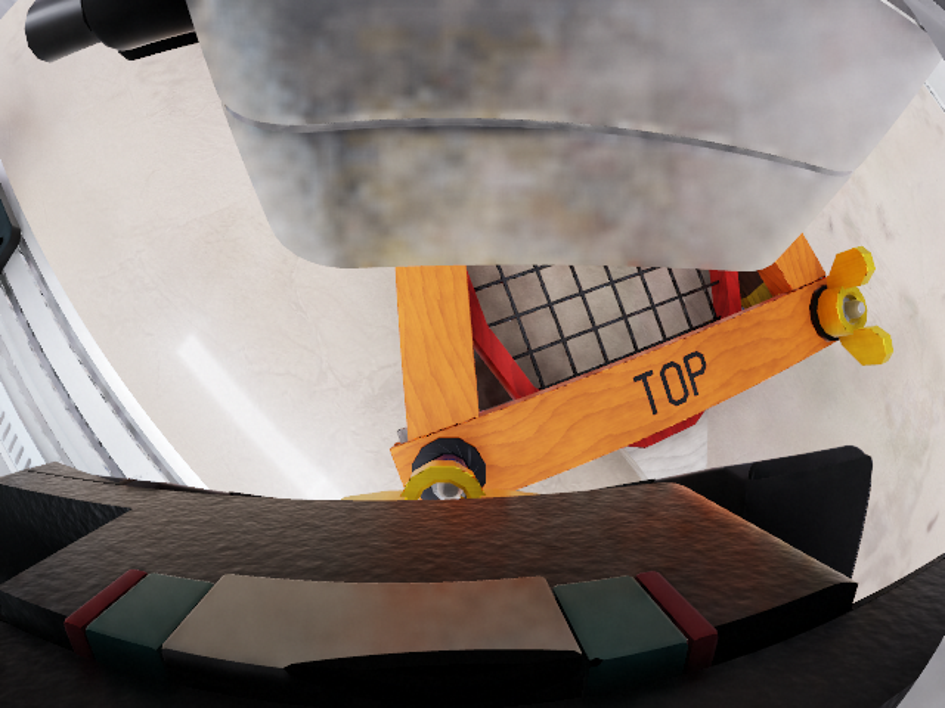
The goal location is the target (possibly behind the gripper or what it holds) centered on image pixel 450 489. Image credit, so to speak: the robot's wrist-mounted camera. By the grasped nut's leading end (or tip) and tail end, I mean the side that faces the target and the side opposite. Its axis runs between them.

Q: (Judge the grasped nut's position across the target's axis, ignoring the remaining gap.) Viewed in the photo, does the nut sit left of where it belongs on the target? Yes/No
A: Yes
